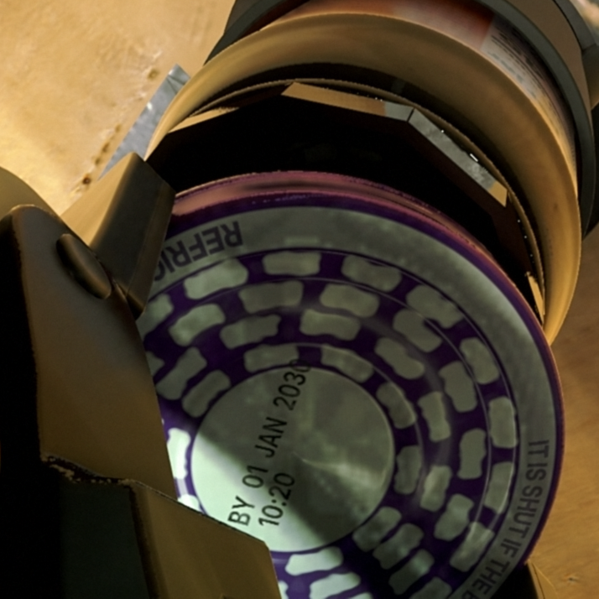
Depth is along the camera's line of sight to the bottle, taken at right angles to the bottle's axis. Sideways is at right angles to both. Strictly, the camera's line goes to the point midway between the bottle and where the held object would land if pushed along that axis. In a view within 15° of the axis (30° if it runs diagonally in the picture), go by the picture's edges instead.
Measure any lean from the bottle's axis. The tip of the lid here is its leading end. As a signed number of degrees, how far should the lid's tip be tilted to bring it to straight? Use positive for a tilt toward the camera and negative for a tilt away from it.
+12.8°

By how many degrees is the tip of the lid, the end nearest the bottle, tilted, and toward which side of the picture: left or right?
15.9° to the left

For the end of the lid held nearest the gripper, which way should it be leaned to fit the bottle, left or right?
left

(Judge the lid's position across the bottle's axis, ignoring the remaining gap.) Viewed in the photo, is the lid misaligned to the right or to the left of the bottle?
Right

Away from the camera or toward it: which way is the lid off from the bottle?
away
